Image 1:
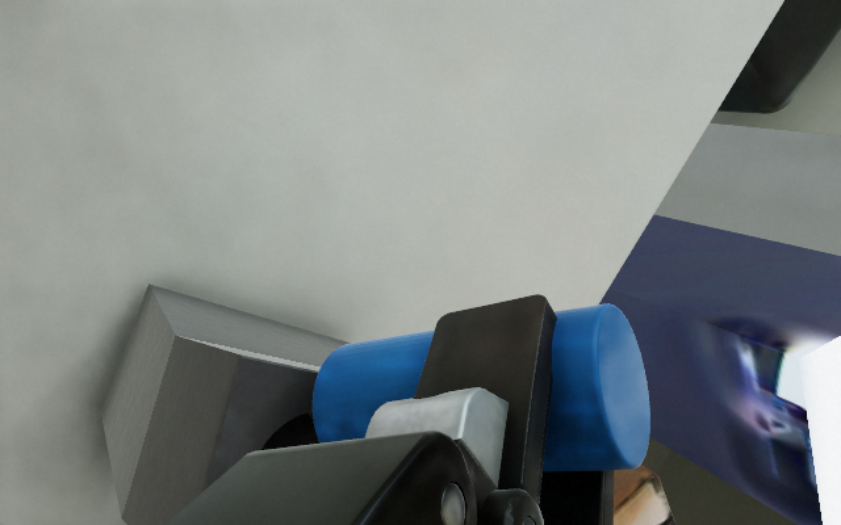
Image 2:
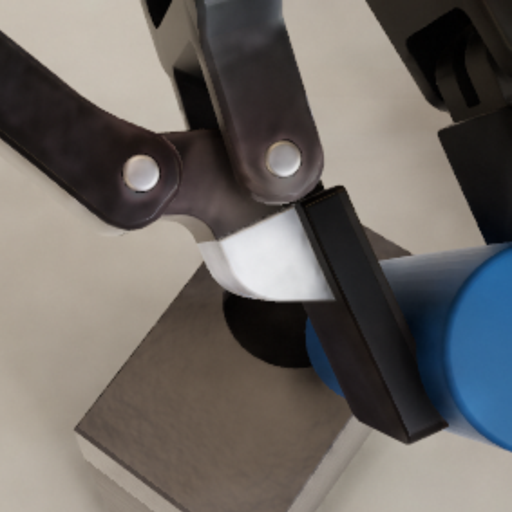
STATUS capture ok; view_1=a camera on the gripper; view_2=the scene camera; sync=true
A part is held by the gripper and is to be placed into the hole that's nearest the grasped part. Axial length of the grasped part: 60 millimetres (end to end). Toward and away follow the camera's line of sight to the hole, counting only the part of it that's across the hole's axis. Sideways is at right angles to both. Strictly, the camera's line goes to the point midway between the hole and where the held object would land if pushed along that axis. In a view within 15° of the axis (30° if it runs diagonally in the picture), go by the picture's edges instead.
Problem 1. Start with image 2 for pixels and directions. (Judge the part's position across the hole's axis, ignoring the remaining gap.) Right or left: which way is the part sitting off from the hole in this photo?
right

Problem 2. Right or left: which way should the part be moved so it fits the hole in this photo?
left

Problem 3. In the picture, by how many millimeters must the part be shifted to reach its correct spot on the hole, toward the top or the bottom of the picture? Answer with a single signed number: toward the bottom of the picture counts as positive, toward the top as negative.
-11 mm

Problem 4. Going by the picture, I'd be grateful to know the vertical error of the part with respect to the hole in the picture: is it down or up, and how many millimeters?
Down, 11 mm

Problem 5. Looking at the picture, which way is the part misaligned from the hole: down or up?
Down

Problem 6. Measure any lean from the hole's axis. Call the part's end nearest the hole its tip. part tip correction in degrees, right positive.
5

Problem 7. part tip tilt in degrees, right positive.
-5

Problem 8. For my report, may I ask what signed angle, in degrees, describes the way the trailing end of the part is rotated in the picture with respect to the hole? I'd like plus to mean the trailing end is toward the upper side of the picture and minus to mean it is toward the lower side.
-20°

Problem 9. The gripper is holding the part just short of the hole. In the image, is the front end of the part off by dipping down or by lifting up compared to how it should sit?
up
